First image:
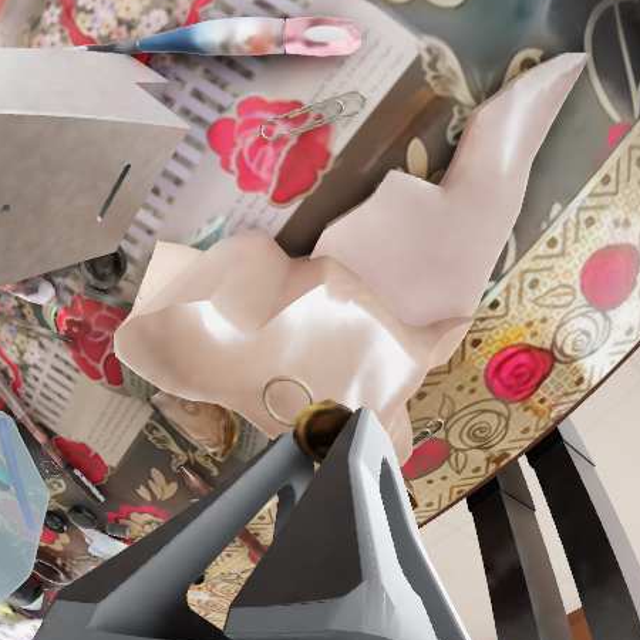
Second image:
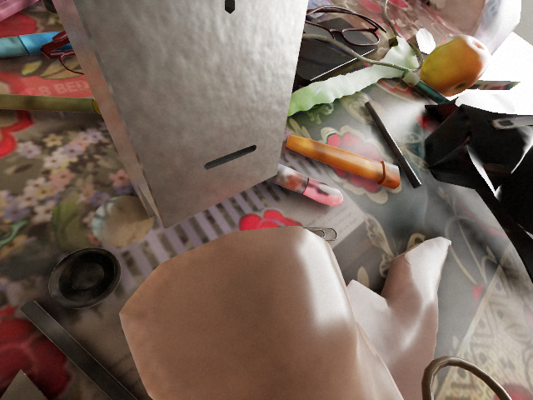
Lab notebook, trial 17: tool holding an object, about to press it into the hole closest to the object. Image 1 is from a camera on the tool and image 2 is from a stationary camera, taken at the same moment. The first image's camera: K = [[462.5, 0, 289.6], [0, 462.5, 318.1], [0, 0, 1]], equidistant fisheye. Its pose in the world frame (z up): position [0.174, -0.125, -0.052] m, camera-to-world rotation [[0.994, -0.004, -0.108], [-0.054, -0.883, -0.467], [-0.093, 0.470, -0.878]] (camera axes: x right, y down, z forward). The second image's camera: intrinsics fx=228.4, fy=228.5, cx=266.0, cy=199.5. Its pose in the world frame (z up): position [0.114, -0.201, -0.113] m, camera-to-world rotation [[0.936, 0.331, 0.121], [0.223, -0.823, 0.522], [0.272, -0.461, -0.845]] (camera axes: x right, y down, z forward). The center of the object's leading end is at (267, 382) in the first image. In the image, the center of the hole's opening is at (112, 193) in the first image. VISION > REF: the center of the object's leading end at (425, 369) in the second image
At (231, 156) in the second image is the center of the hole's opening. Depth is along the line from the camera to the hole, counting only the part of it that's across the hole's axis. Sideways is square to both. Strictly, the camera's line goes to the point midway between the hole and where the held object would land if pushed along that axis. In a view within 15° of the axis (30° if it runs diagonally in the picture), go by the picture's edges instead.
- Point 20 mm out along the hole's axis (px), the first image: (156, 234)
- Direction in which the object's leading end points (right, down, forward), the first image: [-0.76, -0.65, 0.09]
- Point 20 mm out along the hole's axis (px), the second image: (267, 190)
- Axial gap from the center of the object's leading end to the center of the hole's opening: 72.1 mm
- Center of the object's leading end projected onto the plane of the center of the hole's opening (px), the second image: (211, 152)
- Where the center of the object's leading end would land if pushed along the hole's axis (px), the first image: (91, 215)

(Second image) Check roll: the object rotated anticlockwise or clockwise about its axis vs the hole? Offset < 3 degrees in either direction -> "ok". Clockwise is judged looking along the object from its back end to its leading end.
ok

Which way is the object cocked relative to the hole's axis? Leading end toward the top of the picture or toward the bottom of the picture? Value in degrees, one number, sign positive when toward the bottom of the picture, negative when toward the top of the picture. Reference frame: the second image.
3.6

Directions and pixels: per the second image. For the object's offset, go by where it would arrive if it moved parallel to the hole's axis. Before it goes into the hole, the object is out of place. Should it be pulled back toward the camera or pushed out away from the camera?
Pushed out

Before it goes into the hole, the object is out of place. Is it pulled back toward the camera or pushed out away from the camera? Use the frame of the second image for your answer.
Pulled back
